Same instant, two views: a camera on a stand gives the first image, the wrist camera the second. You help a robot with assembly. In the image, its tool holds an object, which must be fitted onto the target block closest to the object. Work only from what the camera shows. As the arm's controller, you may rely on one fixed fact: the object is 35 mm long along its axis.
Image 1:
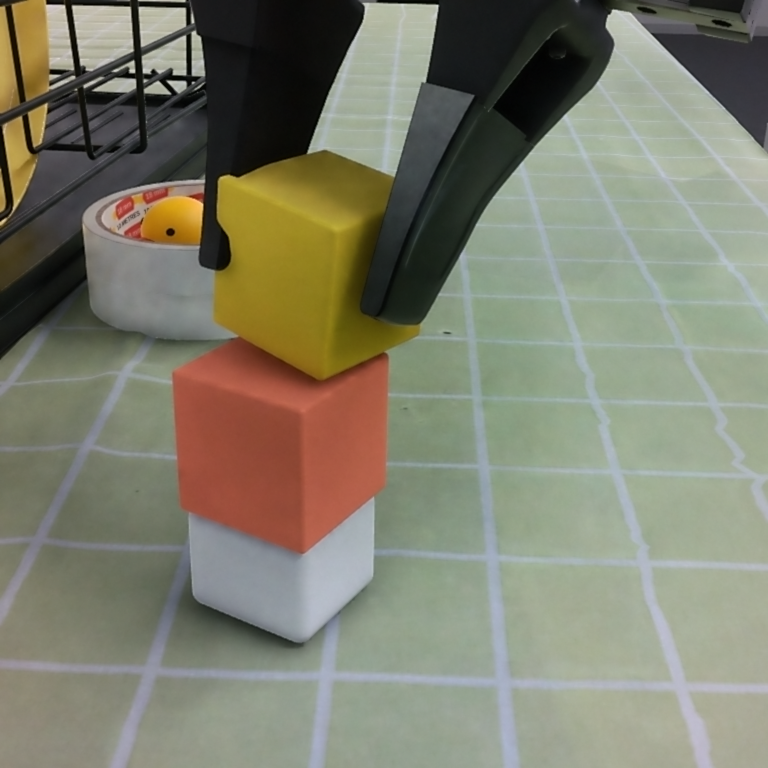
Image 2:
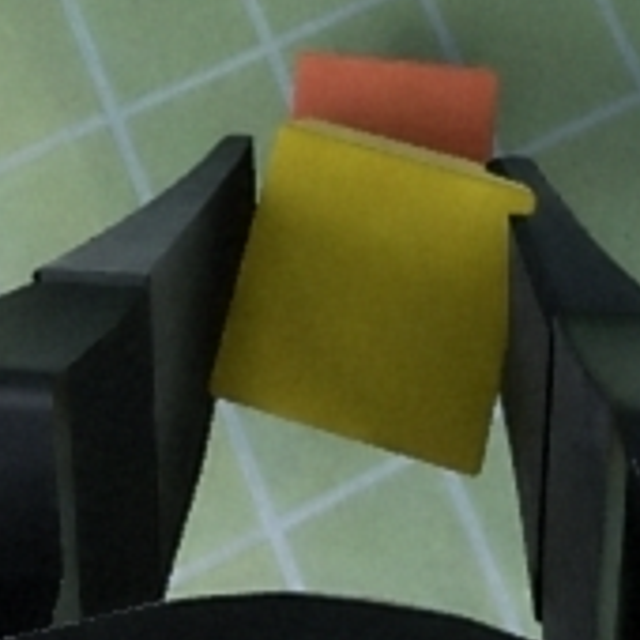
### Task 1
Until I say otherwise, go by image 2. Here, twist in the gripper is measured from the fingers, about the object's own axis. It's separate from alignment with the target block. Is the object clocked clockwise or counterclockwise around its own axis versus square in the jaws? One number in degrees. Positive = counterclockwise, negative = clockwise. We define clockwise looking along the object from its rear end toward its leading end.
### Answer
-12
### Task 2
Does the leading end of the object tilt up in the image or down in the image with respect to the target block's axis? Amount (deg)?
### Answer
Down, 2°
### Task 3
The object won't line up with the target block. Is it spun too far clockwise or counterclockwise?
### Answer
It's spun 9° too far clockwise.
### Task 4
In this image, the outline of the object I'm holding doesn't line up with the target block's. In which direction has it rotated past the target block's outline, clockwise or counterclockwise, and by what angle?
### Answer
Clockwise, 9°.
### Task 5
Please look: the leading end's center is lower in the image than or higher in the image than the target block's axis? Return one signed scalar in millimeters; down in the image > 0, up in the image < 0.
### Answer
12
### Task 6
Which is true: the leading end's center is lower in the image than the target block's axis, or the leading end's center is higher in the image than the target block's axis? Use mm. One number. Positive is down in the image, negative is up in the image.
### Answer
12
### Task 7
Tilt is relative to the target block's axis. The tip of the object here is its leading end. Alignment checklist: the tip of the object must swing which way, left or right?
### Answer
left
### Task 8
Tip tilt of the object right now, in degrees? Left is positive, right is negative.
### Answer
-7°
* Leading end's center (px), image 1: (317, 329)
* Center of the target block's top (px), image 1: (282, 360)
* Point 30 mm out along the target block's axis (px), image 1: (279, 230)
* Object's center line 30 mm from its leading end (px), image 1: (327, 206)
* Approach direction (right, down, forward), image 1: [-0.02, 0.90, 0.43]
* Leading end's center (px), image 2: (381, 248)
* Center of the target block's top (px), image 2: (390, 167)
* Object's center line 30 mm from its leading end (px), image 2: (375, 285)
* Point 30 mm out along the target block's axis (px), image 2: (413, 191)
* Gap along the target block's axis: 3 mm
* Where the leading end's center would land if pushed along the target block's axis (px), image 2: (379, 244)
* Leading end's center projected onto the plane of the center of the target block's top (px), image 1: (317, 342)
